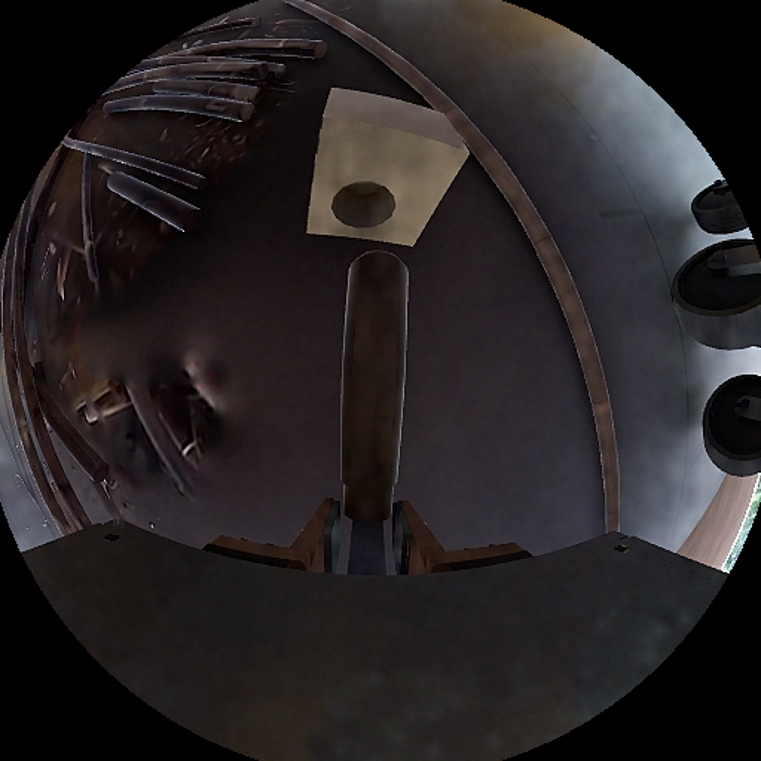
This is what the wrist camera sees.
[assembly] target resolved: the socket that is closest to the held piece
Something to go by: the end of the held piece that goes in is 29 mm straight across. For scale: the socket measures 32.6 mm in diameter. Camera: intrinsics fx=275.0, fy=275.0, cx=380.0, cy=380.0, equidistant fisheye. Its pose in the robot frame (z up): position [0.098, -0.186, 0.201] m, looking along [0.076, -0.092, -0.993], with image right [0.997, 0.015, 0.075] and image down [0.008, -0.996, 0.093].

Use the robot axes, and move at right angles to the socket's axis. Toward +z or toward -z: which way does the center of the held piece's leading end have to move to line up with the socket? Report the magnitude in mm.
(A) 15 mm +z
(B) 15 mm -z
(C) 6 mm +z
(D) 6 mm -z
A
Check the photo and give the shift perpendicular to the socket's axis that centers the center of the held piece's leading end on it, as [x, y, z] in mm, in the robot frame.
[-7.4, 4.9, 14.5]
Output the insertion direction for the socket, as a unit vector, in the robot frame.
[-0.05, 0.94, -0.34]
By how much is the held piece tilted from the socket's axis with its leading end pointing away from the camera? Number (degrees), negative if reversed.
-8
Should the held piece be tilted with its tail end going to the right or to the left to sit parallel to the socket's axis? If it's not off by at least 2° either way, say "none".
right
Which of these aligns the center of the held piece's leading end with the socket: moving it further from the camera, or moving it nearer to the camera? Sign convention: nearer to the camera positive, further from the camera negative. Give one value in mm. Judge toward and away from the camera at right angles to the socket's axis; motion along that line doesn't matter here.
+16
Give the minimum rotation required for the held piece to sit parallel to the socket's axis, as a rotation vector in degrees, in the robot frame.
[-8, 1, 5]
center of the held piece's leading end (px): (379, 261)
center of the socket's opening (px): (363, 206)
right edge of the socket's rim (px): (396, 204)
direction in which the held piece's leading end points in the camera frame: [0.04, -0.99, 0.12]
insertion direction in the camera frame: [-0.06, -0.97, 0.25]
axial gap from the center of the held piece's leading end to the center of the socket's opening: 25 mm
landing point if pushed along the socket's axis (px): (376, 227)
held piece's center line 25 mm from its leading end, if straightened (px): (382, 303)
